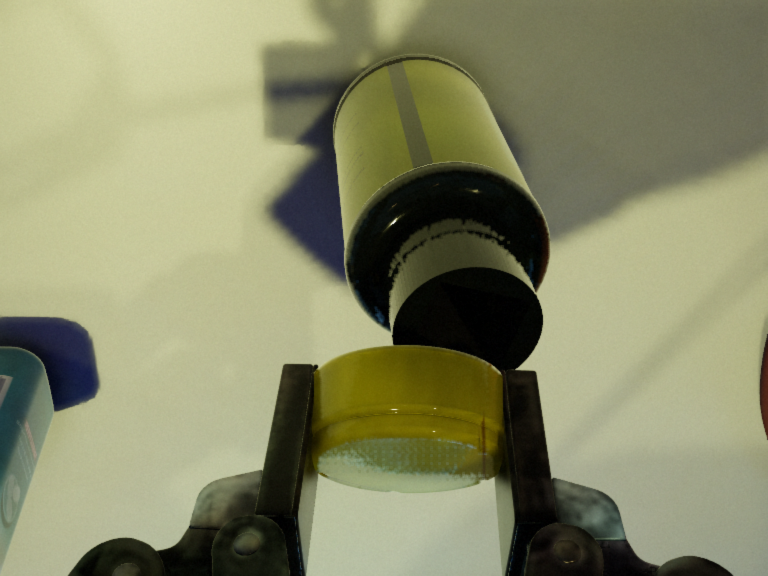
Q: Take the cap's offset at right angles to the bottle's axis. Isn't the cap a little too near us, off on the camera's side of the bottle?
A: No
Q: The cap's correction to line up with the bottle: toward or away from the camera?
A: Toward
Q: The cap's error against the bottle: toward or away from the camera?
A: Away
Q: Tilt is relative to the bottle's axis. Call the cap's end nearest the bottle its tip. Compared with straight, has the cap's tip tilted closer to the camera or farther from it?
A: Closer to the camera.
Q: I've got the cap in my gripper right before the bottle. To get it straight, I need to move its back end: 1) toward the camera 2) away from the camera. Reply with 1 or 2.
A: 1
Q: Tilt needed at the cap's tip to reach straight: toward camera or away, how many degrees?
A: Away, 25°
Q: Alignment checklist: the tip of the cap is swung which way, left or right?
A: right
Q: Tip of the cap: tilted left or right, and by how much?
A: Right by 11°
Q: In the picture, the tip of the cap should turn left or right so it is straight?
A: left
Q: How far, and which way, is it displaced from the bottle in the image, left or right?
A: 14.9 mm left
